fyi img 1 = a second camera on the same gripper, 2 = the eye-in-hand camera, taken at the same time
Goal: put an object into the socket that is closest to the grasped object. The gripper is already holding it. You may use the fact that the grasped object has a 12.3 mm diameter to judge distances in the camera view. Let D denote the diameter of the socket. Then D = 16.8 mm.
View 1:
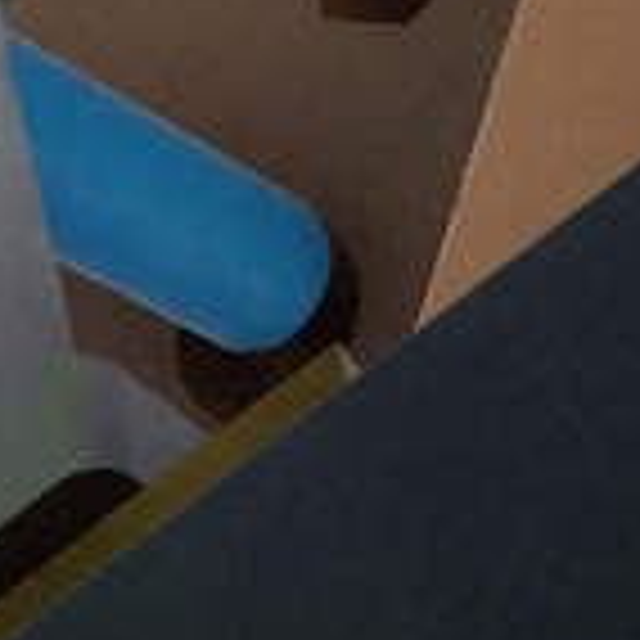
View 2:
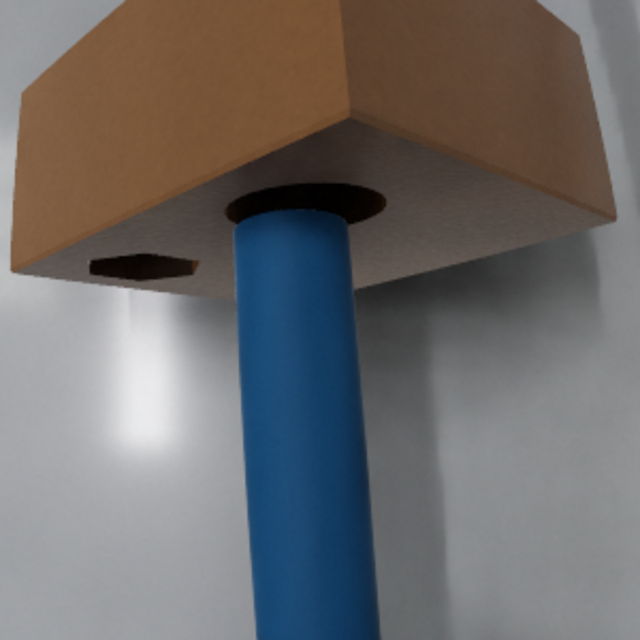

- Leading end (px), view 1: [264, 274]
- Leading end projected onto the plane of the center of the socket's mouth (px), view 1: [273, 279]
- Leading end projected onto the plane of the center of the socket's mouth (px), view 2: [289, 217]
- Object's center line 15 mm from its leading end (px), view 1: [141, 207]
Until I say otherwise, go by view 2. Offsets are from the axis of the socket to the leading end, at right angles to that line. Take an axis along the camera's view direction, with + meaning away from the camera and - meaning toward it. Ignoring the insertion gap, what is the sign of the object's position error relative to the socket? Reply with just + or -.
+
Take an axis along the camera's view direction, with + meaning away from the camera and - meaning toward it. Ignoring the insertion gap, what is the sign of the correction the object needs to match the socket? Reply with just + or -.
-
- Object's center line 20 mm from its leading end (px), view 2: [302, 415]
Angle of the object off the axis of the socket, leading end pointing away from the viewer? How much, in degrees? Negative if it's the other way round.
2
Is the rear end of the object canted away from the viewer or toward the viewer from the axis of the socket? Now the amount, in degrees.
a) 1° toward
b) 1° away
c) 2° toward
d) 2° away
c
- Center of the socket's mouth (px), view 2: [306, 209]
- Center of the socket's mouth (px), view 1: [266, 318]
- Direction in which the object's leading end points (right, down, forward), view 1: [0.64, 0.39, 0.66]
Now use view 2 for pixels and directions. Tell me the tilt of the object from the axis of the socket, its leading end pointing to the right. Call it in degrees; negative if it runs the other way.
0
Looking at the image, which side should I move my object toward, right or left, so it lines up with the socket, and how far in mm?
Right, 1.8 mm
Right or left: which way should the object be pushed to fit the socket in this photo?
It should be pushed to the right.
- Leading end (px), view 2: [290, 227]
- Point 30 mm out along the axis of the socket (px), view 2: [325, 503]
